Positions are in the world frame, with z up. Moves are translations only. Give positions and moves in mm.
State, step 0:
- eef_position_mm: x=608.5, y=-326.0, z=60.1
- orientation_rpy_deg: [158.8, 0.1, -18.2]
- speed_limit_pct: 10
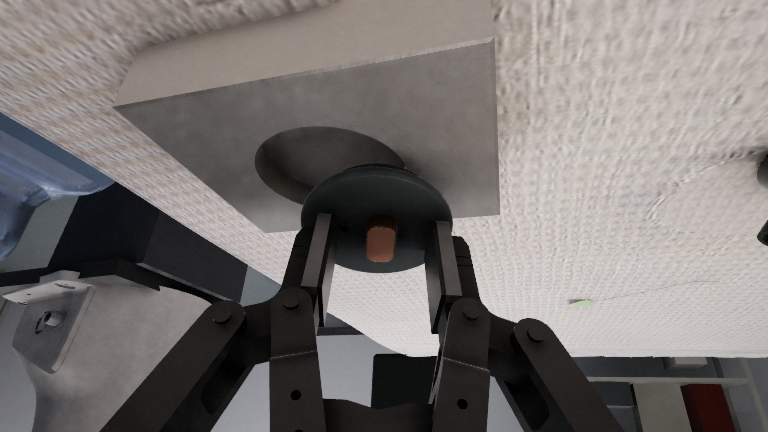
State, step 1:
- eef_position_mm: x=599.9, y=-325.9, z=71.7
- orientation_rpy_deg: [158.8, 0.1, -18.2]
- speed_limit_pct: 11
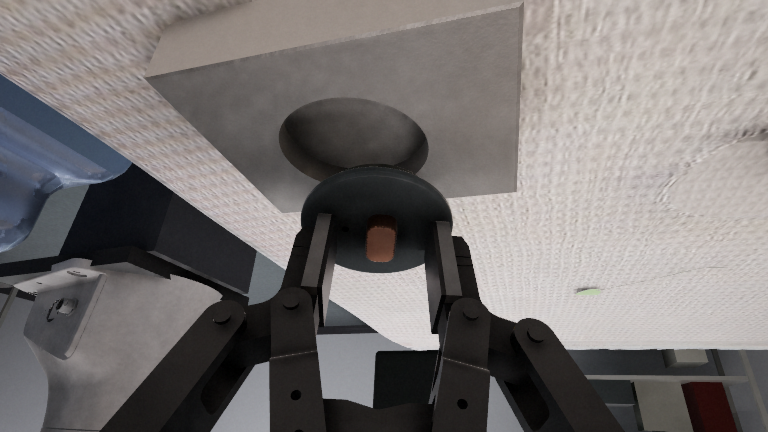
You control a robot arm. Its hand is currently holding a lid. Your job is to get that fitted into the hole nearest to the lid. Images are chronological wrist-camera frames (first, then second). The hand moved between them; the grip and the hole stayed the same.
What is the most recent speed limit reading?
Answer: 11%

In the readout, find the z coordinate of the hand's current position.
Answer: 71.7 mm

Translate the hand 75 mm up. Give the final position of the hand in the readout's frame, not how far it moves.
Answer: x=599.9, y=-325.9, z=146.7
